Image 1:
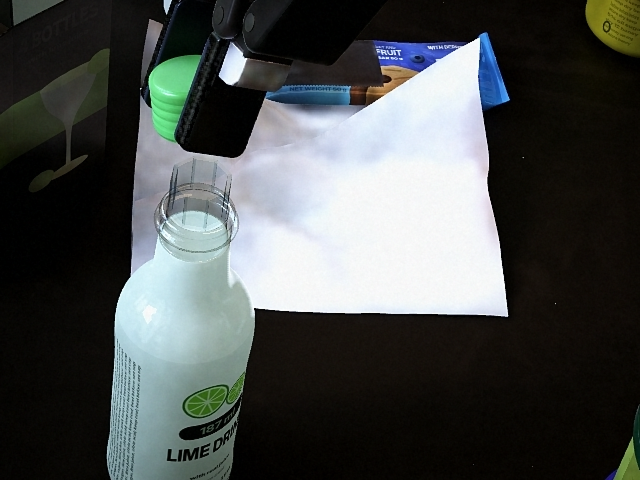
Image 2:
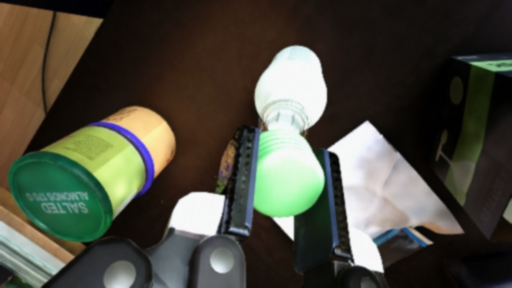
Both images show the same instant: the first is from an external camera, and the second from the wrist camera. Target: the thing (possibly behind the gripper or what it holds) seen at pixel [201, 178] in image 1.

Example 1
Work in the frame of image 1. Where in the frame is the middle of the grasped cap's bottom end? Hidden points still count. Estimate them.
(195, 123)
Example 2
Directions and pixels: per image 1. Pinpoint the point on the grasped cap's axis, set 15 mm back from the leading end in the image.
(190, 81)
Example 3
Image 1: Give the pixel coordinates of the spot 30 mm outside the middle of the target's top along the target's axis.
(209, 109)
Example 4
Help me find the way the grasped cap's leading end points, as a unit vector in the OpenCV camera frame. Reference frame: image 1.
[0.05, 0.81, 0.59]
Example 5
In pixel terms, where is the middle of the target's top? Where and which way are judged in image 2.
(281, 141)
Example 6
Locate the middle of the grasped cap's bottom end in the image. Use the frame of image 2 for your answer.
(276, 159)
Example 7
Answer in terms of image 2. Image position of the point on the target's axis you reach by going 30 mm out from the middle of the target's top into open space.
(273, 176)
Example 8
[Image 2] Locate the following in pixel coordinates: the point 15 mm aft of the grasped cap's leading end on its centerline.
(284, 183)
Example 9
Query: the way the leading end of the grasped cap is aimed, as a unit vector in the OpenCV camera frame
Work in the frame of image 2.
[-0.09, -0.45, 0.89]
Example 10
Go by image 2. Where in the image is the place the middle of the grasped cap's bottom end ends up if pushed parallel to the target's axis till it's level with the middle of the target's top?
(282, 130)
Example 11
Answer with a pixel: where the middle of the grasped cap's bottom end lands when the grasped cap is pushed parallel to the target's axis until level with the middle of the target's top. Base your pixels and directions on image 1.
(188, 184)
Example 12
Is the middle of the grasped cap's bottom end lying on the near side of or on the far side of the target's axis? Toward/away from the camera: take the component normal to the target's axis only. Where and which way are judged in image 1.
near side
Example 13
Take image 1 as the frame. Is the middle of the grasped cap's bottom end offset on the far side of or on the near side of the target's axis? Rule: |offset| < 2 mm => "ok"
near side
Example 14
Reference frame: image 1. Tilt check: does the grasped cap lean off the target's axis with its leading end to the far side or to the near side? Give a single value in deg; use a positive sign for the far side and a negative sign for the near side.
-10.7
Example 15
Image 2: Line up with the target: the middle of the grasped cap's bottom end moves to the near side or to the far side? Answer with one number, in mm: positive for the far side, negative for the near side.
+5
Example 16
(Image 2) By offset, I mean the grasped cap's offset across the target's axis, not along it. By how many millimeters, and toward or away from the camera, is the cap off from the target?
5 mm toward the camera.
